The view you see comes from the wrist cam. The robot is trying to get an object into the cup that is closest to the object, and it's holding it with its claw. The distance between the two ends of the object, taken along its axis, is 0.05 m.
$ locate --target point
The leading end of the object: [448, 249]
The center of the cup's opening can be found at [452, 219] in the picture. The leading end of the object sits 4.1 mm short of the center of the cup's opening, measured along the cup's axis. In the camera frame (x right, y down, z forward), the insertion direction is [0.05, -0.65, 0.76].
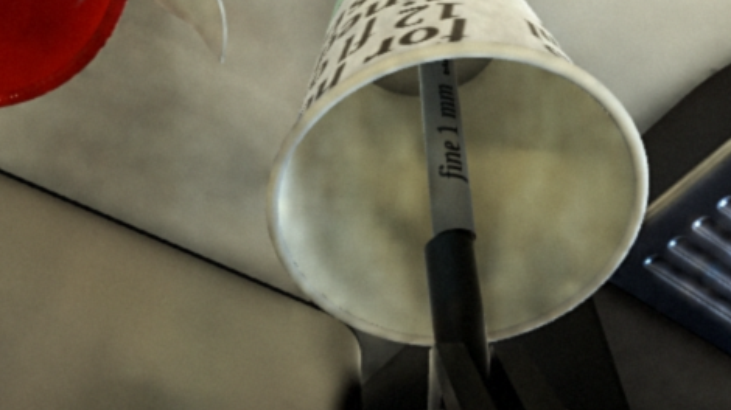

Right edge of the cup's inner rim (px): [637, 191]
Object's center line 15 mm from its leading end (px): [455, 298]
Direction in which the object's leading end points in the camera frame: [0.02, -0.75, 0.66]
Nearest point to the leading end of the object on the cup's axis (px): [453, 230]
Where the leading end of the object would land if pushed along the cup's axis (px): [447, 239]
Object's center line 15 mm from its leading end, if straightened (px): [455, 292]
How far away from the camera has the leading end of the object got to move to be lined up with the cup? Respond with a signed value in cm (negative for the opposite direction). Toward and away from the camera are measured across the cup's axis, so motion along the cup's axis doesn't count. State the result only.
-0.57
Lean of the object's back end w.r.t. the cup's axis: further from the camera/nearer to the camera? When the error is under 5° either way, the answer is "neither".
Further
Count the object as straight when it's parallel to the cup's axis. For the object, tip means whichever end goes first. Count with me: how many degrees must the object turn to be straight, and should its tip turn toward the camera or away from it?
8 degrees, away from the camera.
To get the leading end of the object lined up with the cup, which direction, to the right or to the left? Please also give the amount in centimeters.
0.18 cm right
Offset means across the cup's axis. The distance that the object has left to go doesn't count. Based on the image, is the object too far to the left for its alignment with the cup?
Yes
